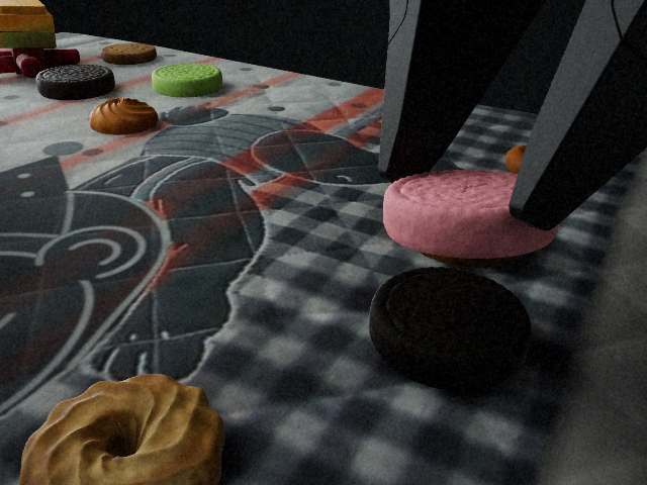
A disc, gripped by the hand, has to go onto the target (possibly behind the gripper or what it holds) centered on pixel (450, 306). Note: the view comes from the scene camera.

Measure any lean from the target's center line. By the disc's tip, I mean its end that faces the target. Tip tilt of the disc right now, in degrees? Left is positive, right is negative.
-7°

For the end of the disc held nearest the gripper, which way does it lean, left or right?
left

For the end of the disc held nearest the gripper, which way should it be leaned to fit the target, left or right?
right

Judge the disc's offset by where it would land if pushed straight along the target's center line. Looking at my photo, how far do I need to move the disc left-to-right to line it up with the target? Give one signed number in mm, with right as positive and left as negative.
-1.0 mm

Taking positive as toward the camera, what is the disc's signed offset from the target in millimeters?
+2.9 mm

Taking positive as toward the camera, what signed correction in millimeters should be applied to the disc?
-2.9 mm

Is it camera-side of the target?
Yes.

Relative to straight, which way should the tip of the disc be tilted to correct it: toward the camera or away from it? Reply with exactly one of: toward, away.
away

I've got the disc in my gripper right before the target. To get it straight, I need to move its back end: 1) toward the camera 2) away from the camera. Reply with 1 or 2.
1

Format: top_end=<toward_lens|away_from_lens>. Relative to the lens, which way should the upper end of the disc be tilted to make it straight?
top_end=toward_lens
